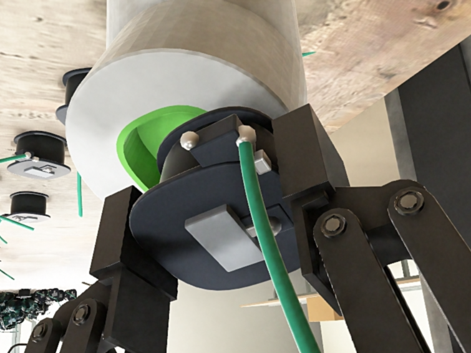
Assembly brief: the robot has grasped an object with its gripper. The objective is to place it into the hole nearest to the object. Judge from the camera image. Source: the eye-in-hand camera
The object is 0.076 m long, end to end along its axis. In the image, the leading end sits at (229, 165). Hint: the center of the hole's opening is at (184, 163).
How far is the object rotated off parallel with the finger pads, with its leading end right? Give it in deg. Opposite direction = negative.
0
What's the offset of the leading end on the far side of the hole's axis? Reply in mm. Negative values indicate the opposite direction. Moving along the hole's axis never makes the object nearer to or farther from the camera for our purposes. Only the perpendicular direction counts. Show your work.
Leading end at (229, 165), hole at (184, 163)
Gap along the axis ≈ 15.8 mm
Pushed straight in, it lands at (237, 126)
Its miss has a component of 49.6 px to the near side
Scale that way ≈ 2.85 px/mm
Offset = 49.6 / 2.85 = 17.4 mm
Final answer: -17.4
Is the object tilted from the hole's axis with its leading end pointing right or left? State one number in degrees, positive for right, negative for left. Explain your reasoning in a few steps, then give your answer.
Leading end at (229, 165)
30 mm back along its center line: (227, 272)
If it were straight, that would be at (207, 270)
The difference has a component of 19.3 px right
At about 5.42 px/mm, that's 19.3 / 5.42 = 3.6 mm
Its back end leans asin(3.6 / 30) = 7° that way, so its leading end points left
Final answer: -7
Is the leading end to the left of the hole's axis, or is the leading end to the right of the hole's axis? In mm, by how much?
Right, 11.4 mm
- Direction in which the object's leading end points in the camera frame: [0.01, -0.67, 0.74]
